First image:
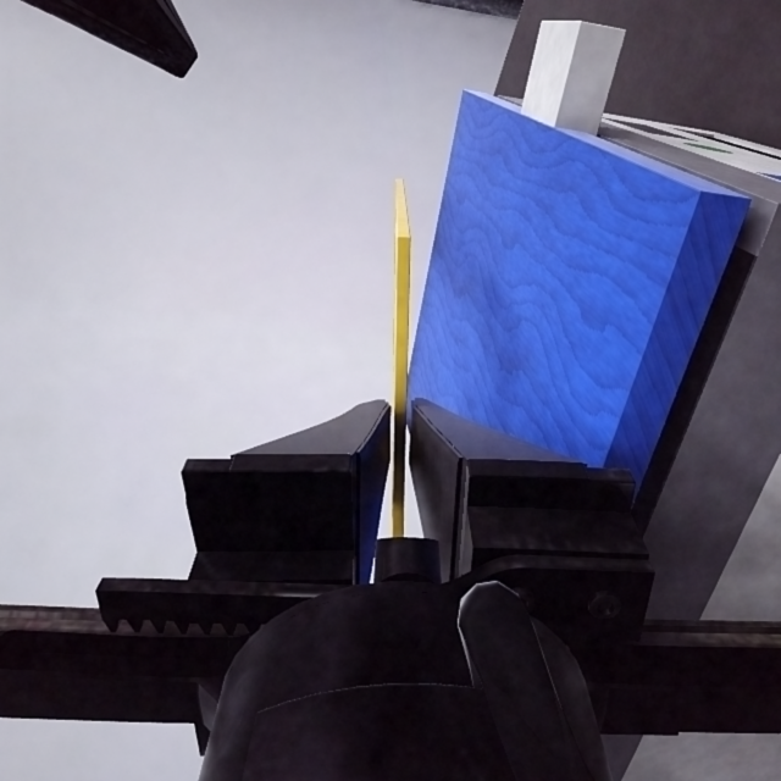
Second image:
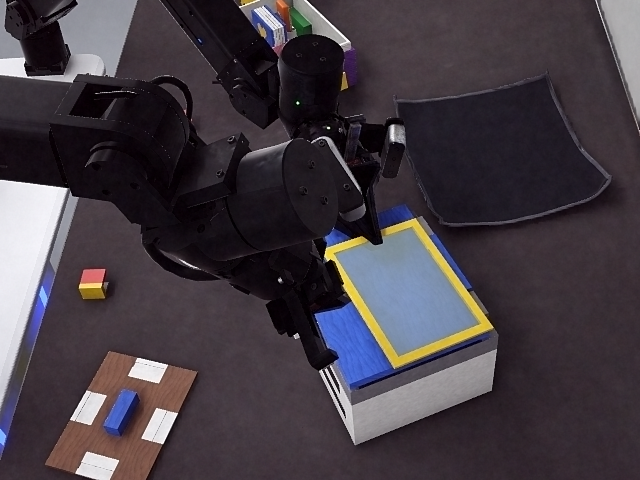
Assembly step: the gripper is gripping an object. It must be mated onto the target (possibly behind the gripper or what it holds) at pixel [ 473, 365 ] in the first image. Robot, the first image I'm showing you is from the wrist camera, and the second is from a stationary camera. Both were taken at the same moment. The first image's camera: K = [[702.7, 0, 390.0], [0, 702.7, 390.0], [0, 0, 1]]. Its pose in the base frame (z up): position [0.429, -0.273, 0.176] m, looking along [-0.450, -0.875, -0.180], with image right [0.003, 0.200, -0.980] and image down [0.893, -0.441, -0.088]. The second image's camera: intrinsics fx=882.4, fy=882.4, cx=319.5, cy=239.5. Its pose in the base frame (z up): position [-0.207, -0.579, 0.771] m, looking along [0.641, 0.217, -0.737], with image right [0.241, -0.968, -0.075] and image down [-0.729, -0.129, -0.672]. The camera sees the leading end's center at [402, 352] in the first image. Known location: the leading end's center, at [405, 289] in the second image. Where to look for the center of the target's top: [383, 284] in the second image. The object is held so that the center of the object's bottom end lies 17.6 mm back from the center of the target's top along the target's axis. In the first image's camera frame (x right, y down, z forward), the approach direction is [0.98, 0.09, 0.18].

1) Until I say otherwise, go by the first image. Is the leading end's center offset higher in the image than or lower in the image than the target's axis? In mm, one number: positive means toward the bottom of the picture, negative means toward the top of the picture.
-2.0

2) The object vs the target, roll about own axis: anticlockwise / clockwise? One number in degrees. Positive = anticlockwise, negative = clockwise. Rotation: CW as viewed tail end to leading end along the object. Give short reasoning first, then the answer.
Across its leading end, its midline runs from [400, 482] to [405, 199]
Matched to the target, that would run from [400, 475] to [406, 202]
So it's rolled about 5° anticlockwise
Answer: 5

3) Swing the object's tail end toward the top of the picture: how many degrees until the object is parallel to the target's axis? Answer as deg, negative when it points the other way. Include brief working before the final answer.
Leading end at [402, 352]
10 mm back along its center line: [374, 351]
If it were straight, that would be at [375, 349]
The difference has a component of 2.4 px toward the bottom of the picture
At about 2.84 px/mm, that's 2.4 / 2.84 = 0.8 mm
Its tail end leans asin(0.8 / 10) = 5° that way, so its leading end points toward the top of the picture
Answer: 5

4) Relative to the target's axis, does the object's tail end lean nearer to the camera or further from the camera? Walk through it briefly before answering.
If it were straight, the object would be seen about 79° from end-on
It's seen about 89° from end-on
Its tail end leans 89 - 79 = 10° further from the camera, so its leading end points nearer to the camera
Answer: Further

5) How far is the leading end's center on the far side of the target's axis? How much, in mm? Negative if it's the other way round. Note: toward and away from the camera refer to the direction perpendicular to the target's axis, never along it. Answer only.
29.0
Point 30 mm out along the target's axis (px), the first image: [381, 356]
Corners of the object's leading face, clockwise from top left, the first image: [403, 178], [410, 236], [402, 602], [398, 408]
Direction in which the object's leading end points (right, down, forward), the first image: [1.00, 0.01, 0.00]
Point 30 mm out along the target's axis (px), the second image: [383, 264]
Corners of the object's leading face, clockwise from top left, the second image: [321, 251], [414, 220], [492, 329], [394, 369]
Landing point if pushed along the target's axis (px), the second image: [405, 301]
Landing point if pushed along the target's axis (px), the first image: [450, 356]

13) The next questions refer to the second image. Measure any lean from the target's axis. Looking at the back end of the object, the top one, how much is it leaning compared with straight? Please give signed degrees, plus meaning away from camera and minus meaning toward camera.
-3°

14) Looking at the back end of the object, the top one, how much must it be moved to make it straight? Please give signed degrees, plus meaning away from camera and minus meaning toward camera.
+3°

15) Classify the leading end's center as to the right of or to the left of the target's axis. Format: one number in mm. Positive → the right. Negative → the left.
20.2

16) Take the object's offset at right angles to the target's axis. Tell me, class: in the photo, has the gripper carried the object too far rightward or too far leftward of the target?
It has carried it too far rightward.
